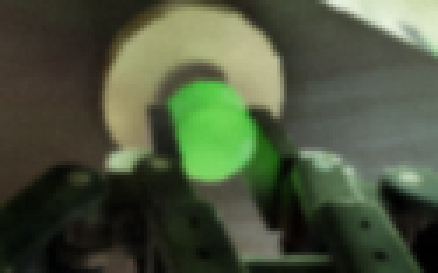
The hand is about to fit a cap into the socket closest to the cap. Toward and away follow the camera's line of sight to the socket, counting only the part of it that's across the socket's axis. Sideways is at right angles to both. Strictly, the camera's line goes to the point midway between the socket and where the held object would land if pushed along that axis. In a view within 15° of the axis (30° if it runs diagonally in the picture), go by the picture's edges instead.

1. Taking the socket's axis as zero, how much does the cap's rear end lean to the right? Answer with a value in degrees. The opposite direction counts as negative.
-2
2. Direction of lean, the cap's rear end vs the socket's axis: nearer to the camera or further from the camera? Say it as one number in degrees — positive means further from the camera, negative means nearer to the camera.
2
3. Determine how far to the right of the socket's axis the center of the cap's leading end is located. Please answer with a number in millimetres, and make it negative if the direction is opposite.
0.2
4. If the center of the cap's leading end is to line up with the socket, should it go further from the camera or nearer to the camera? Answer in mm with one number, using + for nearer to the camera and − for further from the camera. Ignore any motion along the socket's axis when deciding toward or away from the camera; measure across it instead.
1.6
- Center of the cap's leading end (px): [203, 116]
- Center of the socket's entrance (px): [194, 99]
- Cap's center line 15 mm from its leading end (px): [212, 138]
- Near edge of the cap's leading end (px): [186, 83]
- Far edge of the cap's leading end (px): [218, 148]
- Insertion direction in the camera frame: [-0.09, -0.43, 0.90]
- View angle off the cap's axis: 27°
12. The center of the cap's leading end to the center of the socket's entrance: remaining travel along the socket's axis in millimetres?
Unclear from this far: roughly 0 to 18 mm. A closer look would help.
